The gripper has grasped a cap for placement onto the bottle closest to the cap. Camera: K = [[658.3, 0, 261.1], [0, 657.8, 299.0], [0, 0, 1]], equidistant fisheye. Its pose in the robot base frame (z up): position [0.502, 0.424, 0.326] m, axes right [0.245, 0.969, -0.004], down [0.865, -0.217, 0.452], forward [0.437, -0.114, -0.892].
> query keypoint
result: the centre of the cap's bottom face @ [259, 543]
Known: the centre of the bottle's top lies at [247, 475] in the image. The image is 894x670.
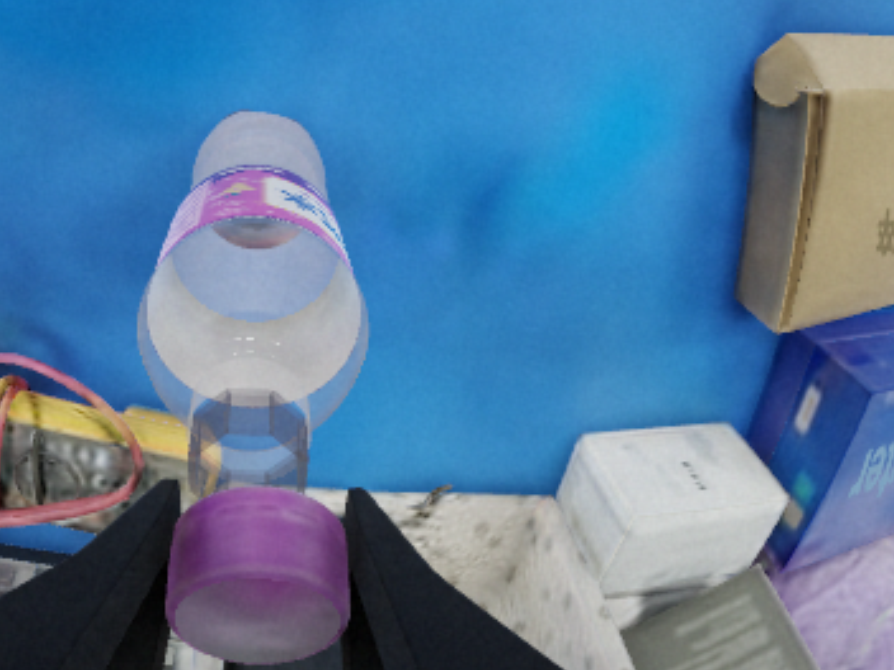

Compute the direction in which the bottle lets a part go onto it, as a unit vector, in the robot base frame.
[0.00, 0.00, -1.00]

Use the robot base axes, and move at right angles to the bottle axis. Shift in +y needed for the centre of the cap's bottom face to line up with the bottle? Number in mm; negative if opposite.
-2.2

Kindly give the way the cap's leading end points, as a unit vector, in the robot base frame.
[-0.05, 0.02, -1.00]

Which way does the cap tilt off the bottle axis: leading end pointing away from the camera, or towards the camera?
towards

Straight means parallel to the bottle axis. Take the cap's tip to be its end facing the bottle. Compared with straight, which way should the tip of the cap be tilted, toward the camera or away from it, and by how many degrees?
Away from the camera, 3°

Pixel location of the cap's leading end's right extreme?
[345, 544]

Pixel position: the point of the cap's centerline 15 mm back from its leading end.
[257, 615]

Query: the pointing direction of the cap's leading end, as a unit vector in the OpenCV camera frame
[0.02, -0.50, 0.87]

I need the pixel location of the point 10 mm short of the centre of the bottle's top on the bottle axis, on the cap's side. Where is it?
[246, 512]

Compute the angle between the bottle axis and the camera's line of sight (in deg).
42°

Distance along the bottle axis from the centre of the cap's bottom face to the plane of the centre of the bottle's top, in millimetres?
17.5 mm

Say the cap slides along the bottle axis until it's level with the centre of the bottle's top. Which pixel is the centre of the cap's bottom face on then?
[259, 477]

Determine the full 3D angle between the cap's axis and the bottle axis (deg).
3°
